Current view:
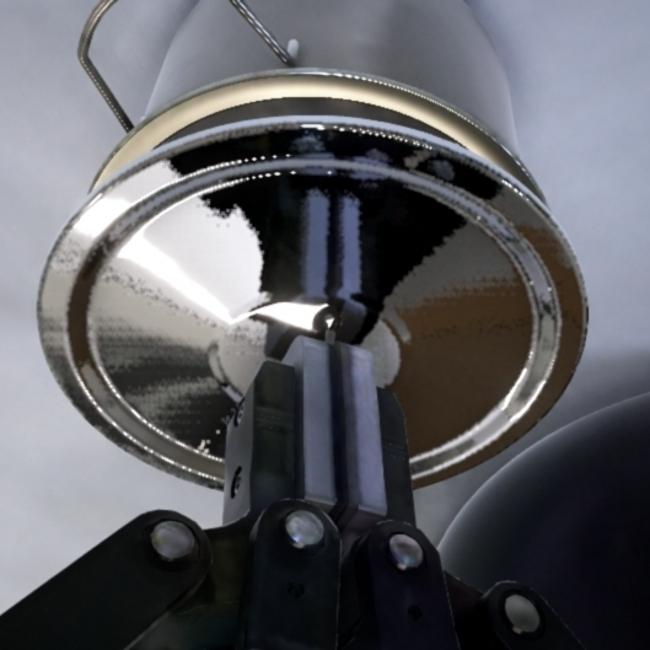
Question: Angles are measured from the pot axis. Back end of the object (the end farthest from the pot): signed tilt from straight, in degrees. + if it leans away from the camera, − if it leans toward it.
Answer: 3°
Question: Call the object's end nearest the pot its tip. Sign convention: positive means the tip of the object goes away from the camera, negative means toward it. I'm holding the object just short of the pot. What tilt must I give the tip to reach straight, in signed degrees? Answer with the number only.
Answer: 3
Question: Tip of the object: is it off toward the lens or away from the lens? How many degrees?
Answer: Toward the lens, 3°
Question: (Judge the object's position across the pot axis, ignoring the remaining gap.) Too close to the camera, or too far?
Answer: Too close.
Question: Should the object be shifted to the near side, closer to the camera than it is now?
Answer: No
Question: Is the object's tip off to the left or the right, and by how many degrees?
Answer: The left, 4°
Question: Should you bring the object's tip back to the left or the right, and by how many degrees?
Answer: The right, 4°
